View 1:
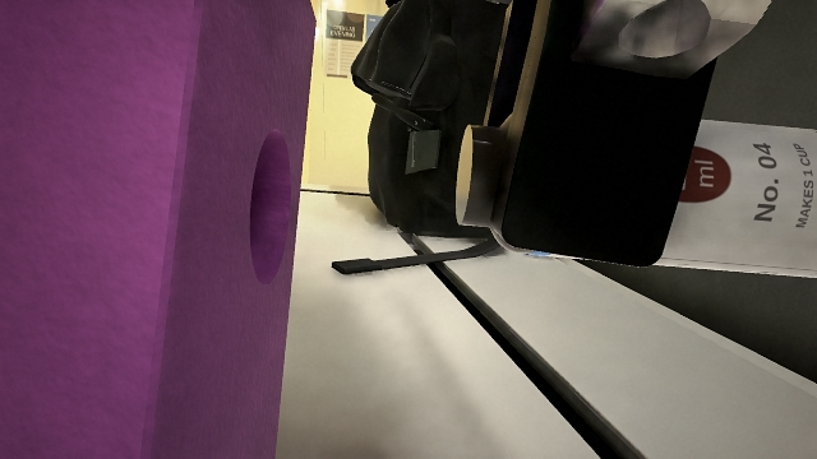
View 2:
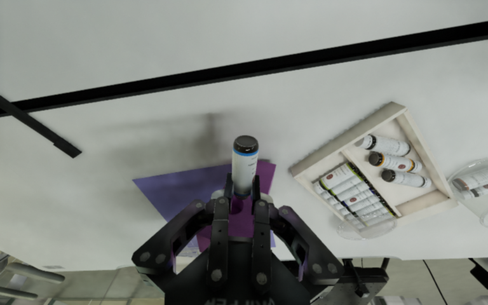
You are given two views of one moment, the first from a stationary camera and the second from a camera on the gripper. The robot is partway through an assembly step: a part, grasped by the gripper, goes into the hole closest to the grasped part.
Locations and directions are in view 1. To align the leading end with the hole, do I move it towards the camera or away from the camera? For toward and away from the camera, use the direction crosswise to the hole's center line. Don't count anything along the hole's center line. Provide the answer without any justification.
Away

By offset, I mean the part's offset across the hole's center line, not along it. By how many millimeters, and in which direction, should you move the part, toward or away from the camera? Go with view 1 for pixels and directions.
12 mm away from the camera

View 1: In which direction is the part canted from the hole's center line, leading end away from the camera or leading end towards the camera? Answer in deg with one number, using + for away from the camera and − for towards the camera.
0.6
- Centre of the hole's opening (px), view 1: (273, 207)
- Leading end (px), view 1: (463, 175)
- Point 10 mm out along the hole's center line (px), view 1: (328, 212)
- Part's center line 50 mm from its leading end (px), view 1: (765, 201)
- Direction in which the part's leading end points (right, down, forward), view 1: [-1.00, -0.08, -0.03]
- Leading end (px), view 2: (241, 194)
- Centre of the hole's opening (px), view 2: (232, 204)
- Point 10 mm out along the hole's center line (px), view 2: (233, 199)
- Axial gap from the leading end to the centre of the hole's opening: 33 mm
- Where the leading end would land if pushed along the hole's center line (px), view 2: (240, 211)
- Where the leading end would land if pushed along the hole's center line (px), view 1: (258, 158)

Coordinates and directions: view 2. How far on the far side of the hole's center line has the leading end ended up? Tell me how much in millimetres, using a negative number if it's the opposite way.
-10
